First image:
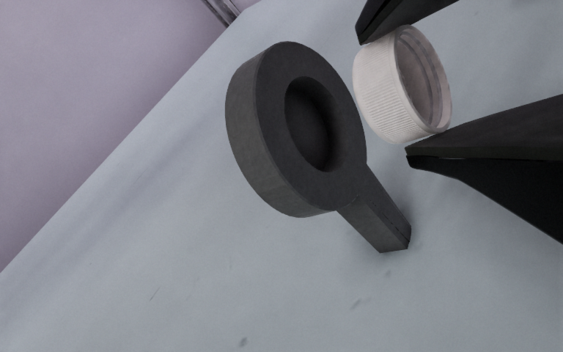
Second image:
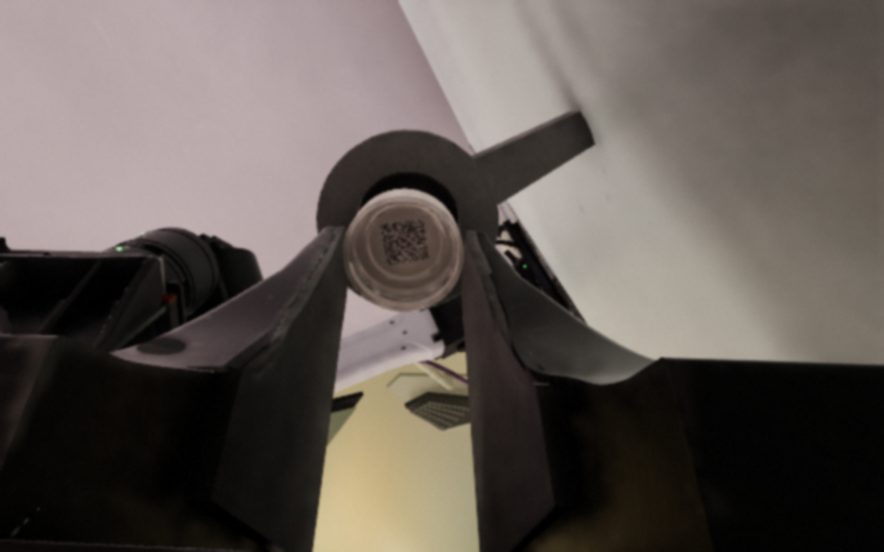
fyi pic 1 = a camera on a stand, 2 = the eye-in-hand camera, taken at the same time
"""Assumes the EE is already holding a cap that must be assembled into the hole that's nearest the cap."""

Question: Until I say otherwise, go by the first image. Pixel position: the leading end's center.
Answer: (380, 96)
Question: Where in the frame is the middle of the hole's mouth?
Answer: (318, 123)
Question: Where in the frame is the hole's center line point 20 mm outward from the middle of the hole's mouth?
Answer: (371, 101)
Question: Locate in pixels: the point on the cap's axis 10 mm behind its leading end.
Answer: (412, 83)
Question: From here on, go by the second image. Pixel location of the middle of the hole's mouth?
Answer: (408, 224)
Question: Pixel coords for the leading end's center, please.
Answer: (405, 241)
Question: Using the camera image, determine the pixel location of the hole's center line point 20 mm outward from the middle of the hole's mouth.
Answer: (406, 238)
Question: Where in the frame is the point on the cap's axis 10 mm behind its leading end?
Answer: (404, 251)
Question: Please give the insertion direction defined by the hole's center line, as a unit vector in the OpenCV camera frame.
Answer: [-0.04, -0.28, 0.96]
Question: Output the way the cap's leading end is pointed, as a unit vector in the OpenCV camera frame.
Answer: [-0.03, -0.32, 0.95]
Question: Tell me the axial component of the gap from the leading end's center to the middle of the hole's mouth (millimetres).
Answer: 23.2
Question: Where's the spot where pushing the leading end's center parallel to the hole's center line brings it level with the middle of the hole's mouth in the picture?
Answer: (407, 224)
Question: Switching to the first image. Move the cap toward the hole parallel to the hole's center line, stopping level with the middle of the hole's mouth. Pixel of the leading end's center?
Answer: (317, 122)
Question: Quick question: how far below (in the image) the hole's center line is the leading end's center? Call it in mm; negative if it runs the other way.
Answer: -0.4
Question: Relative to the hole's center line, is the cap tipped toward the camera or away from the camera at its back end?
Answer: toward
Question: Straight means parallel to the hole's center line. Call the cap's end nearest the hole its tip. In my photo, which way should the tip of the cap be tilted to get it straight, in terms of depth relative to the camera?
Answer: Toward the camera
